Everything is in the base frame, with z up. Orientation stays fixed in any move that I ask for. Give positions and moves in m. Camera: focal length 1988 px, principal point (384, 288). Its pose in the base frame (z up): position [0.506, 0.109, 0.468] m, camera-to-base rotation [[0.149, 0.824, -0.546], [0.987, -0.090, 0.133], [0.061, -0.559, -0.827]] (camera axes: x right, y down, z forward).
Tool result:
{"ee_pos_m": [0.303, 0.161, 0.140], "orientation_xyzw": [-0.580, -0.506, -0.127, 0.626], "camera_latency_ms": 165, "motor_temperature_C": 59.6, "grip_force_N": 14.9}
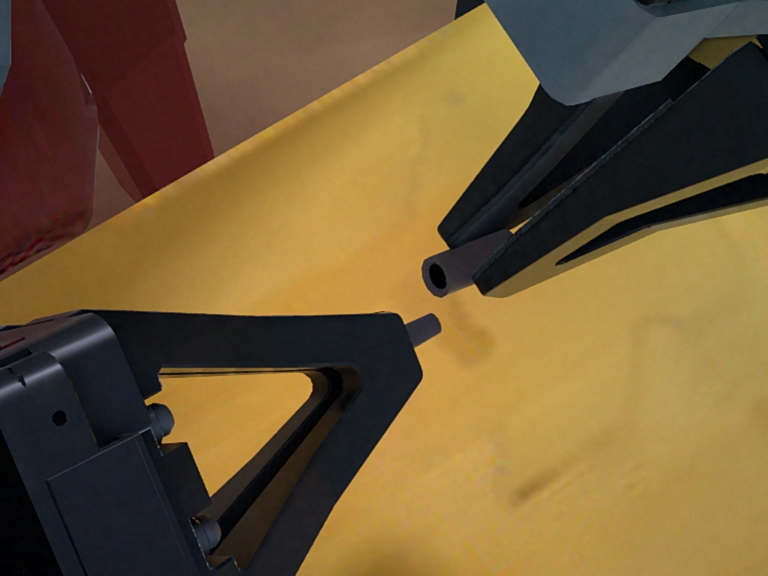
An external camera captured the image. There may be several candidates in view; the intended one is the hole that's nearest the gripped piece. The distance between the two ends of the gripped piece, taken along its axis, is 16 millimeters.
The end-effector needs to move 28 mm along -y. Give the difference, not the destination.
[0.000, -0.028, 0.000]
